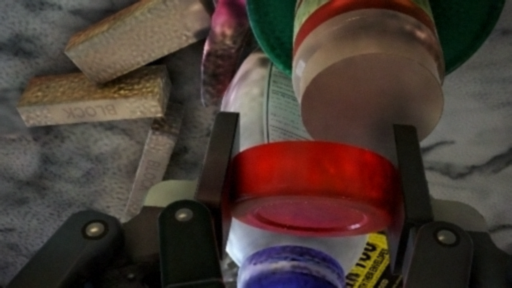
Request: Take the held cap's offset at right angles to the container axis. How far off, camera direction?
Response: 4.5 mm too far from the camera.

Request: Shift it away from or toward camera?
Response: Toward

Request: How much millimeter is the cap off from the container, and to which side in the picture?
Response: 16.5 mm to the left

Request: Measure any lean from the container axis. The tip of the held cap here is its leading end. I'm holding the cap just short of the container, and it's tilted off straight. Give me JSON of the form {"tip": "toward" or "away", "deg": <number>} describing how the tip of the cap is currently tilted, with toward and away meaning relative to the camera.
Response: {"tip": "toward", "deg": 23}

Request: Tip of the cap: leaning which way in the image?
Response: Right

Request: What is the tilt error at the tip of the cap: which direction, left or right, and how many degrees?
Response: Right, 4°

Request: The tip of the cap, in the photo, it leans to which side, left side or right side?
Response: right
